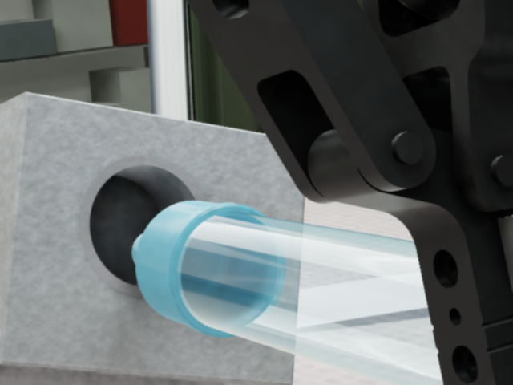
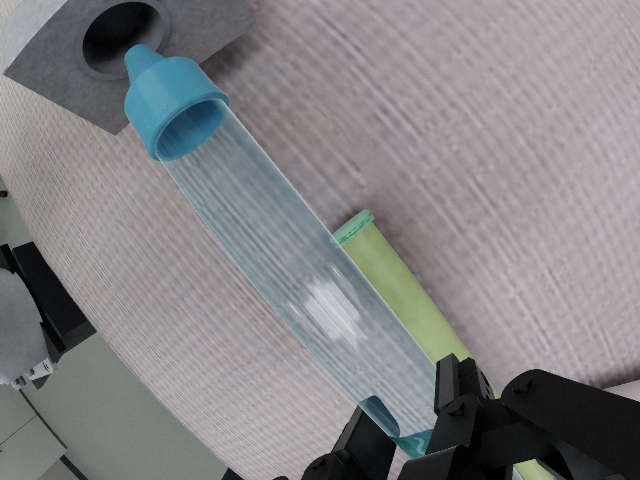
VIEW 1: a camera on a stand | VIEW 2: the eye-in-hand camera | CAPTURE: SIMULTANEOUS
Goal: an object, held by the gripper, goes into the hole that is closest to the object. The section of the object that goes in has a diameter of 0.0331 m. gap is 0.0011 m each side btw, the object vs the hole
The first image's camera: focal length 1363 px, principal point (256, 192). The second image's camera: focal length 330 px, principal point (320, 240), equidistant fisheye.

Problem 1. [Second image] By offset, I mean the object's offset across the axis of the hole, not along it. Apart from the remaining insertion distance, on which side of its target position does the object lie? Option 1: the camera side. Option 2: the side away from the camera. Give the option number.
2
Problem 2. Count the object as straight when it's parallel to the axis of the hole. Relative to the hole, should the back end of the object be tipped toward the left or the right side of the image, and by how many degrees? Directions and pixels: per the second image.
Toward the left side, 6 degrees
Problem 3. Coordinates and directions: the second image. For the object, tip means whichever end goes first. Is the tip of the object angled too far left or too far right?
Too far left
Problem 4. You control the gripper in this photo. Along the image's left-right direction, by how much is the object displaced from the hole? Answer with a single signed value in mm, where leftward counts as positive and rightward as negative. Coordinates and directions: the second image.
-2 mm
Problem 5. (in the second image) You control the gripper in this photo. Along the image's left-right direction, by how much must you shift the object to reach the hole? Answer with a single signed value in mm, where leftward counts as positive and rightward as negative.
+2 mm
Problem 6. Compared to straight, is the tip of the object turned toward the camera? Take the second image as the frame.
Yes
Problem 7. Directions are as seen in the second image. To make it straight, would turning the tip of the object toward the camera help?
No
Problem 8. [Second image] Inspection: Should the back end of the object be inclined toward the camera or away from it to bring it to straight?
The back end should be inclined 8° toward the camera.
